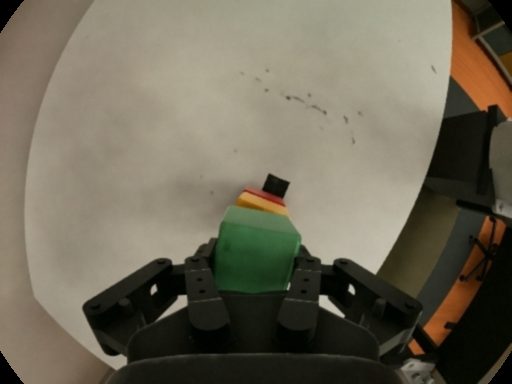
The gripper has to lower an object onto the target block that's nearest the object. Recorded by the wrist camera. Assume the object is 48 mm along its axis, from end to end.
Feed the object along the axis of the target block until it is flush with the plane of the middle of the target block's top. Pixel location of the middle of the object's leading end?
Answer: (253,235)

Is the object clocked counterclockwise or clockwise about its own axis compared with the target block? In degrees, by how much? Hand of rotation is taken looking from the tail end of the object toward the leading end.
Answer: 10° counterclockwise

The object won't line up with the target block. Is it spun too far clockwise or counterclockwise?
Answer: It's spun 10° too far counterclockwise.

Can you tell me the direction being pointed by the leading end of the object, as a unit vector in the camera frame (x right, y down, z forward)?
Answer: [-0.03, -0.15, 0.99]

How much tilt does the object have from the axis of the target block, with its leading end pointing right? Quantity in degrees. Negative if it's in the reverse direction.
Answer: -5

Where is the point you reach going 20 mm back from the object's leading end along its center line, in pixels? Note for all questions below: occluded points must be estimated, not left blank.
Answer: (253,248)

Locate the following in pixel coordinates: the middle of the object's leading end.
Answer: (253,238)

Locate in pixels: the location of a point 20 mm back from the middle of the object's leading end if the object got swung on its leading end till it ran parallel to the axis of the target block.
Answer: (251,247)

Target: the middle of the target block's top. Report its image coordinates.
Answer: (254,234)

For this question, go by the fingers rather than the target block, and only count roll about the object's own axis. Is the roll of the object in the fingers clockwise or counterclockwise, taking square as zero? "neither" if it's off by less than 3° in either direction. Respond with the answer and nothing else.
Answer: clockwise

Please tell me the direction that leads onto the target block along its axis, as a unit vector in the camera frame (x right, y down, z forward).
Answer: [0.05, -0.13, 0.99]
